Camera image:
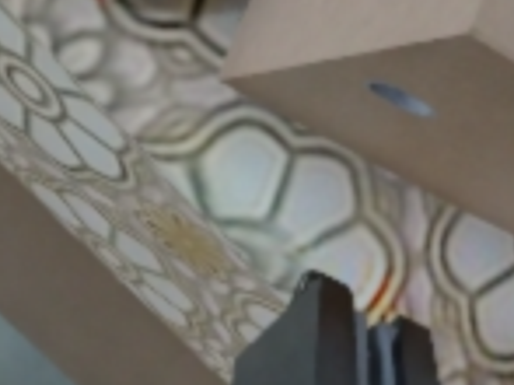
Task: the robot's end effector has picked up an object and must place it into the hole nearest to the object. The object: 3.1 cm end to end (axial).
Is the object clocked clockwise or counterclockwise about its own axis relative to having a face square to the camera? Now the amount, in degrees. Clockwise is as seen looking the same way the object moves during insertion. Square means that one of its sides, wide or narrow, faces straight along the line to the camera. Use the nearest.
Clockwise, 27°
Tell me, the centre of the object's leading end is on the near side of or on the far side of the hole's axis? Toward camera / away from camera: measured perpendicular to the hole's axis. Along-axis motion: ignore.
Near side
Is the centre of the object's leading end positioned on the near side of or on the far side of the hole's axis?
Near side
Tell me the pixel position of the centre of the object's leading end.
(330,277)
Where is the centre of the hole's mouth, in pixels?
(400,98)
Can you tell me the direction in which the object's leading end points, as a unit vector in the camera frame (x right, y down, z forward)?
[0.37, -0.90, 0.23]
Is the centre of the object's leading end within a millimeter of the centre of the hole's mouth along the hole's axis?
No
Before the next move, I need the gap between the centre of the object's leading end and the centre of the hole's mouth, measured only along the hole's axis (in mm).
24 mm
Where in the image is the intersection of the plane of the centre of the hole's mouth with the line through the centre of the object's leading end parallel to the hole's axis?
(403,91)
